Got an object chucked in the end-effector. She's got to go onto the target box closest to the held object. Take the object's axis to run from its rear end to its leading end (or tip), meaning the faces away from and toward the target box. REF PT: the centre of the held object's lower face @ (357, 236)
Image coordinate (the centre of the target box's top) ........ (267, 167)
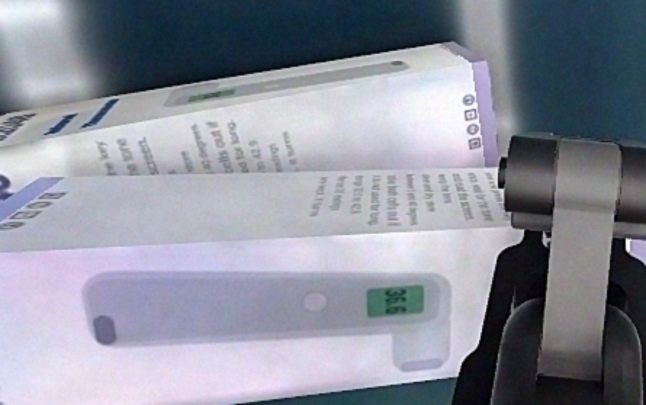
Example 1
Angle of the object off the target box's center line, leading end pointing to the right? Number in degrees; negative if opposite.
+10.0

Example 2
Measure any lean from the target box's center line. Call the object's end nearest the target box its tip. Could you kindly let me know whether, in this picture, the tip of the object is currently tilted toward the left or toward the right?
The tip is tilted toward the right.

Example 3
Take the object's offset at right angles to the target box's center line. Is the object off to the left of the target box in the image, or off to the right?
It's off to the right.

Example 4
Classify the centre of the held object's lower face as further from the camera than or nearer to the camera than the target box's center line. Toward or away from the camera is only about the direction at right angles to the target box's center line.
further

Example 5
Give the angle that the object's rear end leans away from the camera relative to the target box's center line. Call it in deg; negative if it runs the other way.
-2.3

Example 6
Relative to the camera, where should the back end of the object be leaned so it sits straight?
Away from the camera

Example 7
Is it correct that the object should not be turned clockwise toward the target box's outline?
Yes
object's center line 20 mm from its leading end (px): (353, 265)
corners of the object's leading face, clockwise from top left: (36, 177), (600, 165), (588, 278), (67, 320)
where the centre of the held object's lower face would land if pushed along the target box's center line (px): (346, 202)
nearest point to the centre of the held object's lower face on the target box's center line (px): (267, 198)
